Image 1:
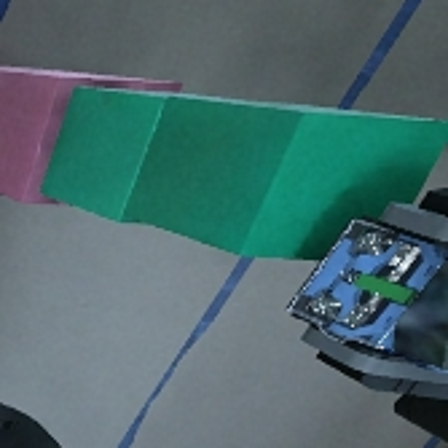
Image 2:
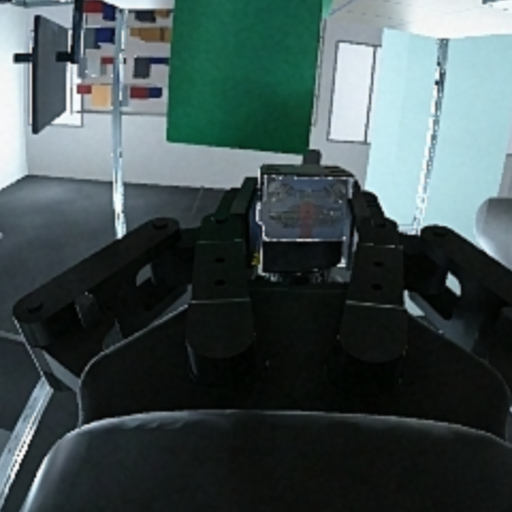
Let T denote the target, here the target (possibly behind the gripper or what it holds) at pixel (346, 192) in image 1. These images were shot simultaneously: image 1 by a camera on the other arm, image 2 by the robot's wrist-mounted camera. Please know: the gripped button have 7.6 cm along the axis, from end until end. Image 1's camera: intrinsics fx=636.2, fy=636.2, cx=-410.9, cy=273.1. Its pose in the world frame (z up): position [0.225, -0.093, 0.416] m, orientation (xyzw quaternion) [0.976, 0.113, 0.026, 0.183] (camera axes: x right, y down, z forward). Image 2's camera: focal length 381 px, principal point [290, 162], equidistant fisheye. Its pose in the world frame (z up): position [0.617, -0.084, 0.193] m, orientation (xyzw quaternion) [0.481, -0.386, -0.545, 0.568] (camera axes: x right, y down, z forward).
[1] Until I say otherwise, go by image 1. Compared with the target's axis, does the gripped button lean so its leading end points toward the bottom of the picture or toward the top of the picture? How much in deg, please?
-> up, 2 degrees
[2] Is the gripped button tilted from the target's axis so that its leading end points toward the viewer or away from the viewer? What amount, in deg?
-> toward, 7 degrees
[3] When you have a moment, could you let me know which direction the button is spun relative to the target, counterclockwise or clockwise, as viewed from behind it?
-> Clockwise
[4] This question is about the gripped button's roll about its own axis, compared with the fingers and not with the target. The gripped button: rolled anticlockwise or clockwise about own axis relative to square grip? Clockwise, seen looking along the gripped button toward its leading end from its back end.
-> clockwise
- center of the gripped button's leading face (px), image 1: [346, 270]
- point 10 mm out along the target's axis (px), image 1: [382, 200]
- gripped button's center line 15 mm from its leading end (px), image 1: [407, 291]
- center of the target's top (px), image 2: [247, 136]
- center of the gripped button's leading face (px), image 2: [304, 168]
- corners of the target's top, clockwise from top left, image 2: [164, 142], [205, 122], [310, 131], [308, 156]
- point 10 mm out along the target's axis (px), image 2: [245, 161]
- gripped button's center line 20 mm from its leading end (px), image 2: [302, 219]
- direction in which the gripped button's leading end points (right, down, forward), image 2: [0.04, -0.99, -0.12]
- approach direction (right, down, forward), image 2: [0.09, -0.97, -0.24]
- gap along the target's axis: 11 mm
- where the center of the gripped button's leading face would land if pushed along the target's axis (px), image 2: [307, 141]
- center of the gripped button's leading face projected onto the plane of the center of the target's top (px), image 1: [311, 259]
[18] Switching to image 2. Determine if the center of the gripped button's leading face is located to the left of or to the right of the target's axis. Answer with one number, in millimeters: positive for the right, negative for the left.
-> 23
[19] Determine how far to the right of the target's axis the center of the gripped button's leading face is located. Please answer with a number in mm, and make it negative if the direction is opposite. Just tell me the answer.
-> 23
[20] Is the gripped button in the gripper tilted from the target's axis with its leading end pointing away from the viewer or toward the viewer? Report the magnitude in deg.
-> away, 7 degrees
